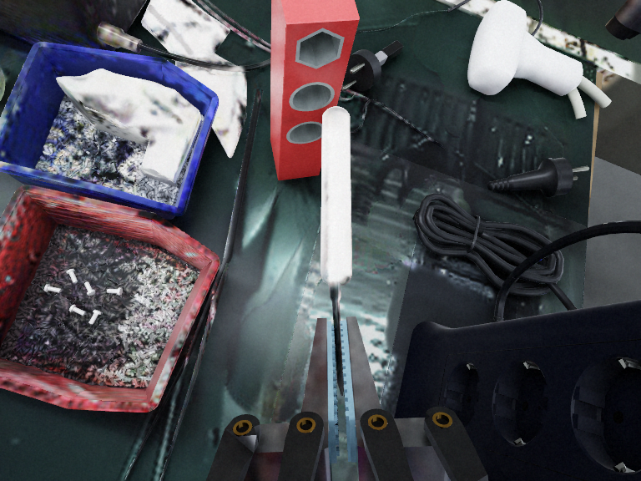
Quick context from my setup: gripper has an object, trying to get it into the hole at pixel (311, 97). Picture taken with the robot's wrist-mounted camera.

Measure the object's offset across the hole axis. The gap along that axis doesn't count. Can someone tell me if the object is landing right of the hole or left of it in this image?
It's landing right of it.
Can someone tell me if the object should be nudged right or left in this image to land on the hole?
It should be nudged left.
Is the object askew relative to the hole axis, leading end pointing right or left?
right
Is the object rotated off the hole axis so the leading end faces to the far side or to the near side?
far side
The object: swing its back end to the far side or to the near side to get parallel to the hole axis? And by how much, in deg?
far side, 5.6°
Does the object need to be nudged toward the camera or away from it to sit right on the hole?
Toward it
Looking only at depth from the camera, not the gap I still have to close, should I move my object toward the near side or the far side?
Toward the near side.
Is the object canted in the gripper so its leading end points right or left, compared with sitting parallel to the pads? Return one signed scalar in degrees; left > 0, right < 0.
-2.4
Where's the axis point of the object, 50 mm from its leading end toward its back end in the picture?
(336, 186)
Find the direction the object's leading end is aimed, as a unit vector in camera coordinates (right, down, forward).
[0.00, -0.94, 0.34]
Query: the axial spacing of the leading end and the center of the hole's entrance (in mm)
3.4 mm
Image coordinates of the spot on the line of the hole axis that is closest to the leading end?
(312, 103)
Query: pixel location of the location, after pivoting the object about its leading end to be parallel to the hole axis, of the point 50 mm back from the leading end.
(354, 187)
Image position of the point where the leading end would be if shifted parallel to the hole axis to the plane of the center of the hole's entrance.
(334, 108)
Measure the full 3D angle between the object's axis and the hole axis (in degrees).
12.4°
